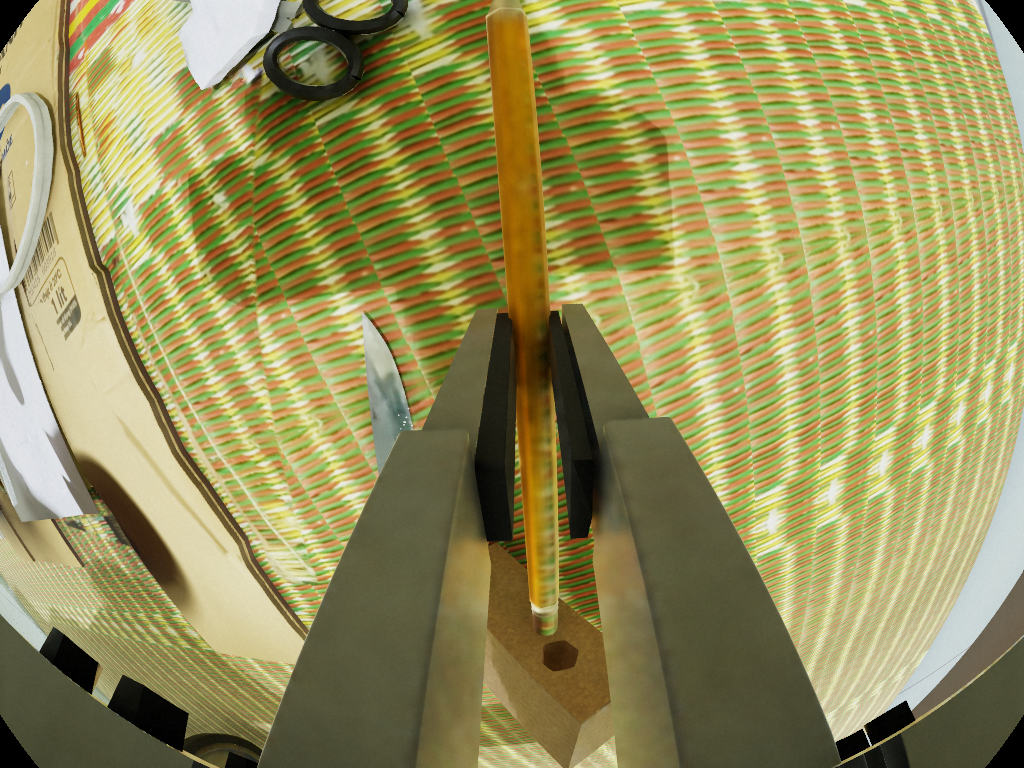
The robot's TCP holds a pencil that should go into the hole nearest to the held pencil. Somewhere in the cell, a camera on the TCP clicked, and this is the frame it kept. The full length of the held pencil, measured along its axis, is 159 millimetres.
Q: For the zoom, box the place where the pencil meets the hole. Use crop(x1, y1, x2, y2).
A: crop(480, 580, 660, 760)
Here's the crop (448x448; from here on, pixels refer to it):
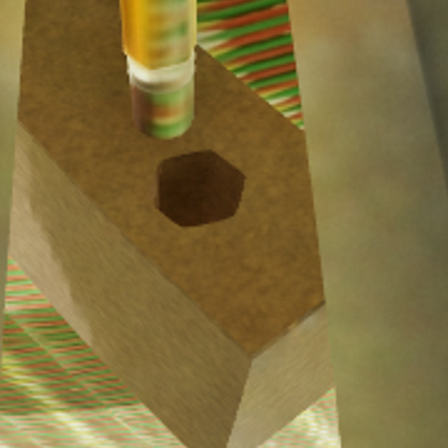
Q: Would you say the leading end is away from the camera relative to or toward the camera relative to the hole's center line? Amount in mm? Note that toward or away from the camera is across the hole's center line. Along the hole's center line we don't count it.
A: toward, 6 mm
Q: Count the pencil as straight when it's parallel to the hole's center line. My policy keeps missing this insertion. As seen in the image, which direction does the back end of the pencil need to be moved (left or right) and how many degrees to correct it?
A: Right, 3 degrees
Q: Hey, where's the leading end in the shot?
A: [163, 121]
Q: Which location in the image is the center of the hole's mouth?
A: [196, 188]
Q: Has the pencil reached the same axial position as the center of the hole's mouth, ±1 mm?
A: no
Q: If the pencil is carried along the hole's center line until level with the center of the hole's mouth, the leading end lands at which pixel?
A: [156, 220]
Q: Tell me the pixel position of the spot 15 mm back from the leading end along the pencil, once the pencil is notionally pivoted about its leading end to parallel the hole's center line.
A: [168, 40]
